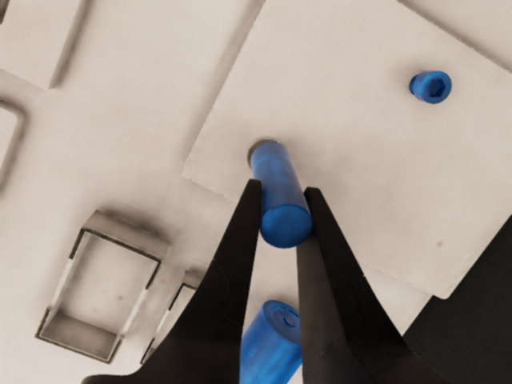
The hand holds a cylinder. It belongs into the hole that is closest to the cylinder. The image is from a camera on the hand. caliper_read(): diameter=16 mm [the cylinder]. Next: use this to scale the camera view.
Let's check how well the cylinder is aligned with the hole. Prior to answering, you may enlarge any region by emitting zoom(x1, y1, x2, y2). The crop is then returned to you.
zoom(200, 110, 350, 260)
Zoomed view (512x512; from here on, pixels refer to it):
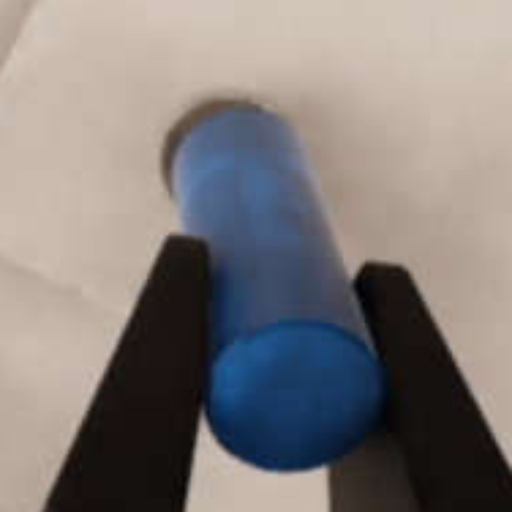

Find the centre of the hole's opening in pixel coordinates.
(227, 163)

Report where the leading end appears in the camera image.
(240, 168)

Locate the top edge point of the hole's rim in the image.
(228, 97)

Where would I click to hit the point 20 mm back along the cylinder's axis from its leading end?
(258, 247)

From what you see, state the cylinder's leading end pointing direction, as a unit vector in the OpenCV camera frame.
[-0.07, -0.48, 0.88]

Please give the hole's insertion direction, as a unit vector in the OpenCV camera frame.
[-0.05, -0.32, 0.94]

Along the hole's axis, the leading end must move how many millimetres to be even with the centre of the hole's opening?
Hard to tell when looking along the axis: roughly 13 to 33 mm. A look from the side would settle it.

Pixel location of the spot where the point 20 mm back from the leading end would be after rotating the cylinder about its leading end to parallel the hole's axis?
(257, 217)

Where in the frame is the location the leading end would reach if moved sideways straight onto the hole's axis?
(240, 203)

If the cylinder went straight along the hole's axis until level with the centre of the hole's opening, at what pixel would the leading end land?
(227, 131)

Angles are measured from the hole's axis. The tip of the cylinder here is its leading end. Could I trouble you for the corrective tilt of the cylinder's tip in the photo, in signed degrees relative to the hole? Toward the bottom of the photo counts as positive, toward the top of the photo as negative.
+10°

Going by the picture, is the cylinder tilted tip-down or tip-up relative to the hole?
tip-up

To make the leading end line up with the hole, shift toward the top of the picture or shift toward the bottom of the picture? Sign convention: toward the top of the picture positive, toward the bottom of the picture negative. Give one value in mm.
-4.2

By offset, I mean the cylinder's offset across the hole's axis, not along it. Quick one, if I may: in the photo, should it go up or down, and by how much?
Down, 4.2 mm

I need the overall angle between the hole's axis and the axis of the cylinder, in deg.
10
